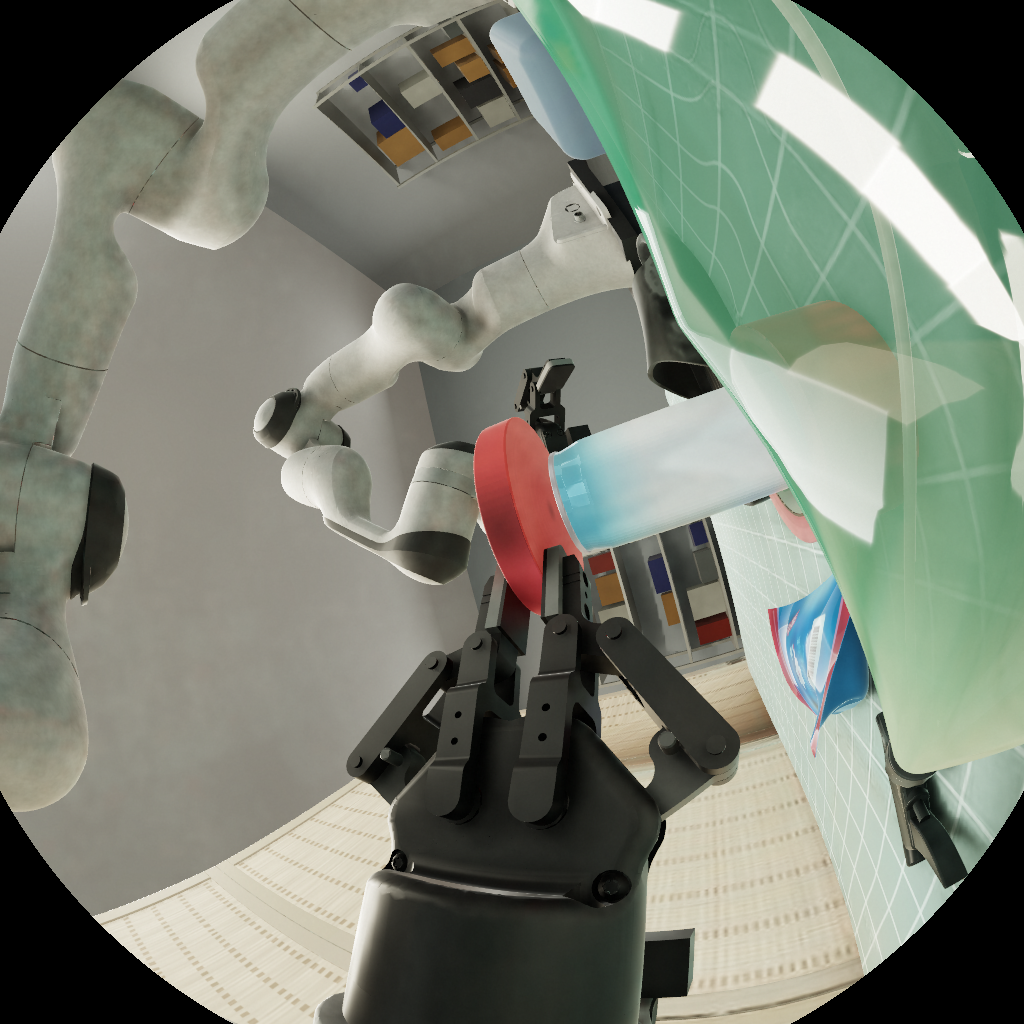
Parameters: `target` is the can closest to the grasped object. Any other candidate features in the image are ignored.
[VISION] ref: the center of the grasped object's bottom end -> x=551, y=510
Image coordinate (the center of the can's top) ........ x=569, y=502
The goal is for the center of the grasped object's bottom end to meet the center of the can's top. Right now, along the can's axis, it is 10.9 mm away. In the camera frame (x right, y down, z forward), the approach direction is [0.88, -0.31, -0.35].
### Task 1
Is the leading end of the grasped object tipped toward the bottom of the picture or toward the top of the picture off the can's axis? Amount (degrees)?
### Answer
down, 1.0°
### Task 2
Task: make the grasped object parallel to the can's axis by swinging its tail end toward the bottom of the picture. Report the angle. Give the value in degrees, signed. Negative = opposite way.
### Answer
1.0
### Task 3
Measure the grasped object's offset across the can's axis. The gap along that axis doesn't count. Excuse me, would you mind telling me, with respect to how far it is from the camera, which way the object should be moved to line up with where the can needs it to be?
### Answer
Nearer the camera
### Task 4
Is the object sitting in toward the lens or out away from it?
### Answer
out
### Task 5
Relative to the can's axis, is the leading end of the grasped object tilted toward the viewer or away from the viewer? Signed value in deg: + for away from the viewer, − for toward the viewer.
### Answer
0.5
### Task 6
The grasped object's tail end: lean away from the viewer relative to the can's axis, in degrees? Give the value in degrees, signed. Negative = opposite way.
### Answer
-0.5
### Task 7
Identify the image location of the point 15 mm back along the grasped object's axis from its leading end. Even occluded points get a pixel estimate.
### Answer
x=523, y=519
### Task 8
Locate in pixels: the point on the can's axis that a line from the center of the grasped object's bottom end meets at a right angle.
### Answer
x=548, y=510
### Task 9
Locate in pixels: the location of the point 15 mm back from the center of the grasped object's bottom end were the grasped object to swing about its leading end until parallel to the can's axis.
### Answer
x=523, y=520
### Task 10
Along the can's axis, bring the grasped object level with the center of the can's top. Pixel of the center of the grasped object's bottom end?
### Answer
x=572, y=503
